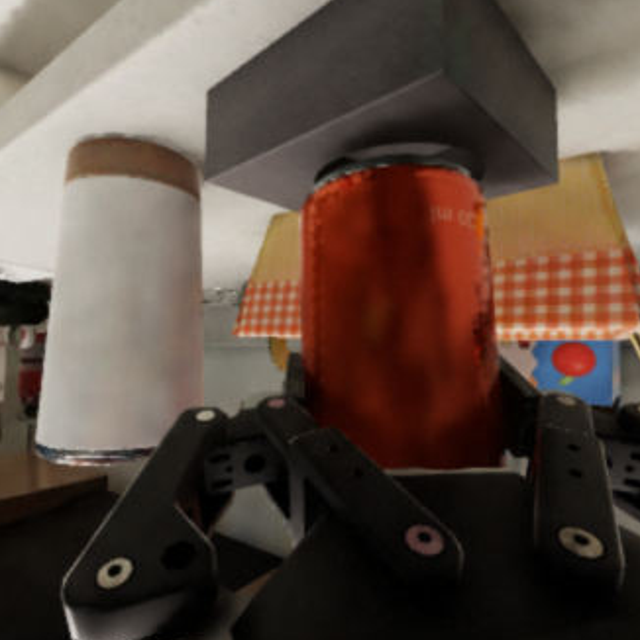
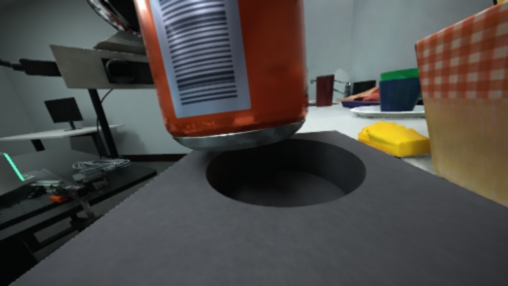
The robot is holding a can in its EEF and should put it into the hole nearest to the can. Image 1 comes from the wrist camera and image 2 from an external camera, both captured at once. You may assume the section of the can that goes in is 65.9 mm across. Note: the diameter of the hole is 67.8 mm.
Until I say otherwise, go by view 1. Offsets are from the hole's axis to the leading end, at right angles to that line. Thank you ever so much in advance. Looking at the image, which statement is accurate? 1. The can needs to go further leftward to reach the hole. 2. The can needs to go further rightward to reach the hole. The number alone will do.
2

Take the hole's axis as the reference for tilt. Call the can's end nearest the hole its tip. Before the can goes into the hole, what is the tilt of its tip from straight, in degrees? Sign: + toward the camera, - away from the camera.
-4°

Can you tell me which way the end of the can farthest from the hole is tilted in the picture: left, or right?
Right

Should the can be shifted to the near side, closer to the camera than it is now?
No

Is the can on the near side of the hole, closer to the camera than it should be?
Yes

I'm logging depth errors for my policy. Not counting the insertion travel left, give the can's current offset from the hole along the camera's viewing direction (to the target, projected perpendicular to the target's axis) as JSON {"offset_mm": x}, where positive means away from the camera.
{"offset_mm": -18.3}
